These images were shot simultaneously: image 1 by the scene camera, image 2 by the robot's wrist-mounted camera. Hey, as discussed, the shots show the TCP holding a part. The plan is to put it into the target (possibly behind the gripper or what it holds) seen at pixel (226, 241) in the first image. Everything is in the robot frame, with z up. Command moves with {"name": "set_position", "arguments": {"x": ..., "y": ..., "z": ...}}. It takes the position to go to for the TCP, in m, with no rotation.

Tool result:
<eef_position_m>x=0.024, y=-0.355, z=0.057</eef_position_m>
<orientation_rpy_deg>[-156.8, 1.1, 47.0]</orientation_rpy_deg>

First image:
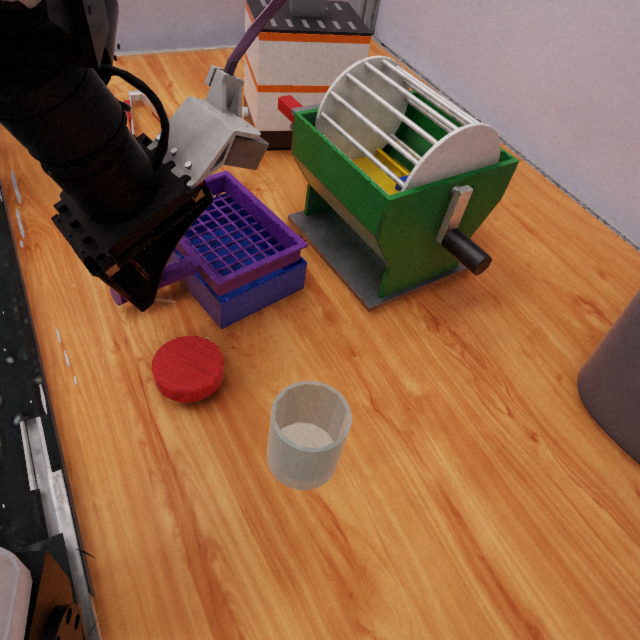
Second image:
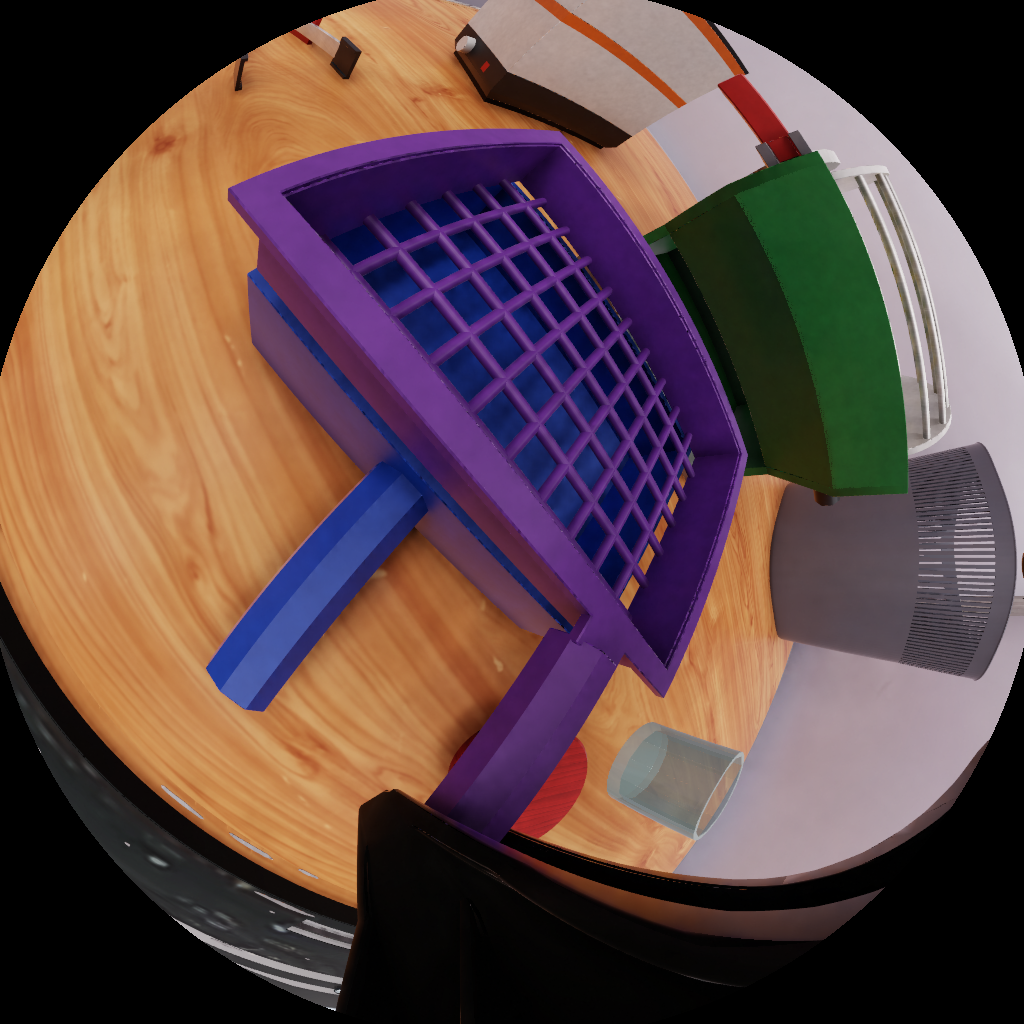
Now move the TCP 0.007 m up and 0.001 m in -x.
{"name": "set_position", "arguments": {"x": 0.023, "y": -0.355, "z": 0.064}}
